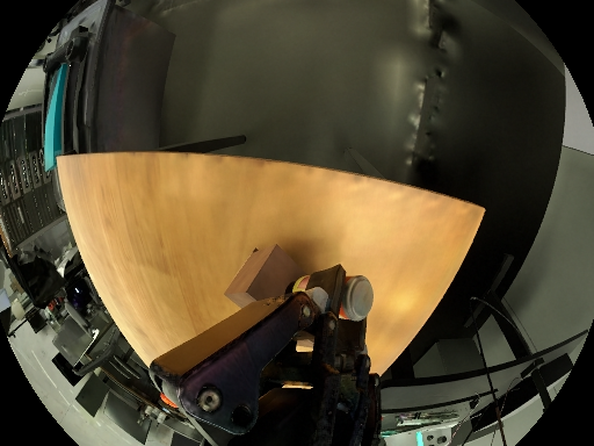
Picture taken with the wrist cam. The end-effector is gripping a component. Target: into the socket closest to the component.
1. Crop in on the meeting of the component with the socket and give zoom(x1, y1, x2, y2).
zoom(250, 220, 400, 370)
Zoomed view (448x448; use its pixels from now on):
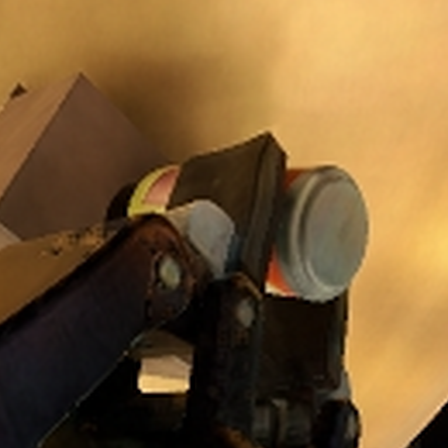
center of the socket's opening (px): (148, 235)
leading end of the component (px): (167, 219)
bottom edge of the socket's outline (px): (153, 292)
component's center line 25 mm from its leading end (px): (242, 227)
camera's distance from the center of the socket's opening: 16.0 cm
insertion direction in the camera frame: [-0.67, 0.30, 0.68]
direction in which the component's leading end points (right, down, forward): [-0.62, 0.17, 0.76]
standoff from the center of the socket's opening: 2.8 mm
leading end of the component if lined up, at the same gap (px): (156, 235)
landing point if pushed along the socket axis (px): (160, 220)

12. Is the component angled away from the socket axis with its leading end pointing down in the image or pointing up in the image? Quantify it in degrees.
8° up

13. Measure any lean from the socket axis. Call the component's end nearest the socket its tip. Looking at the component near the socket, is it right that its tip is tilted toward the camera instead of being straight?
No

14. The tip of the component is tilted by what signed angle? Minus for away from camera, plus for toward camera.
-4°

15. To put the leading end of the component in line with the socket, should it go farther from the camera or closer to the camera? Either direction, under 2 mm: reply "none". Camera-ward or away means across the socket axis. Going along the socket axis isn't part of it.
closer

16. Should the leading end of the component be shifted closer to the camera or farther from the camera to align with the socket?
closer
